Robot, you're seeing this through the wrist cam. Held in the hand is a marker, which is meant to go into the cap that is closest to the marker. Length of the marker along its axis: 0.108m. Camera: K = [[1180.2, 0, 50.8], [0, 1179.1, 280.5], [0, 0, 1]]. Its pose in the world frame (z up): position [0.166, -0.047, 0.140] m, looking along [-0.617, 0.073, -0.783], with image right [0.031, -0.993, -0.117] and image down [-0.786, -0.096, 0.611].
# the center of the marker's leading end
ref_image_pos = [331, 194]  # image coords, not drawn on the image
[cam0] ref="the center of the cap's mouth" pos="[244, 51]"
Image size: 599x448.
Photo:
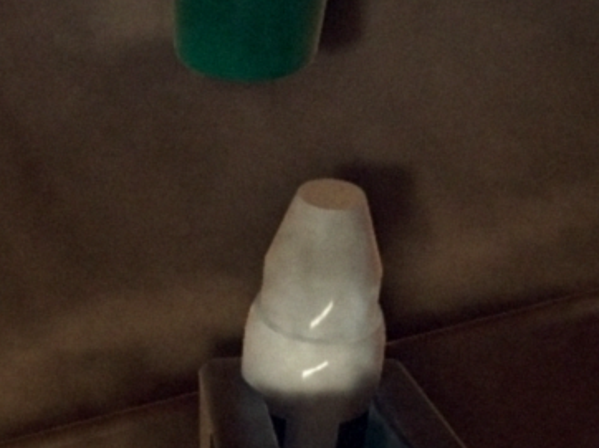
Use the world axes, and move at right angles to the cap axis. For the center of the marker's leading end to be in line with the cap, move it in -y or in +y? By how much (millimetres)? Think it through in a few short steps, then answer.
Move right ≈ -11.7 mm, along [0.07, -0.99, 0.09]
Move away from the camera ≈ 1.8 mm, along [-0.04, -0.09, -0.99]
y: -11.7 × -0.99 + 1.8 × -0.09 = 11.4 mm
Answer: +y, 11.4 mm
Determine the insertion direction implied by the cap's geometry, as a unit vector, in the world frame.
[1.00, 0.06, -0.05]
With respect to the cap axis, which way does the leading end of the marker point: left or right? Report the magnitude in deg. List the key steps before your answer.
Leading end at [331, 194]
30 mm back along its center line: [307, 392]
If it were straight, that would be at [306, 385]
The difference has a component of 1.1 px right
At about 7.61 px/mm, that's 1.1 / 7.61 = 0.1 mm
Its rear end leans asin(0.1 / 30) = 0° that way
Answer: 0 deg
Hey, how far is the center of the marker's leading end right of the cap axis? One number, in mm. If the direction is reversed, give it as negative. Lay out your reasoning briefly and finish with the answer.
Leading end at [331, 194], cap at [244, 51]
Gap along the axis ≈ 16.9 mm
Pushed straight in, it lands at [348, 64]
Its miss has a component of 104.7 px right
Scale that way ≈ 8.94 px/mm
Offset = 104.7 / 8.94 = 11.7 mm
Answer: 11.7
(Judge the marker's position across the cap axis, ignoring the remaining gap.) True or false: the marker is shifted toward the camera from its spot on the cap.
True
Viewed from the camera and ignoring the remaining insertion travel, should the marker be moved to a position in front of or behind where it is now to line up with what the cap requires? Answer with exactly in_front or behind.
behind
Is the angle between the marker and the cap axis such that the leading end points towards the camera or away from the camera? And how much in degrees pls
away, 3 deg
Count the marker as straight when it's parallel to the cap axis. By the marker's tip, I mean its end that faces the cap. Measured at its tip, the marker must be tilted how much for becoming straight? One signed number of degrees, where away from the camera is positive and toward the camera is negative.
-3°
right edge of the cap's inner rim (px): [309, 55]
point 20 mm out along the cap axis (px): [233, 199]
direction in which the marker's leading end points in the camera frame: [-0.02, -0.85, -0.53]
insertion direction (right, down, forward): [-0.02, -0.82, -0.57]
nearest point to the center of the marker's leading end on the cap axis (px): [234, 178]
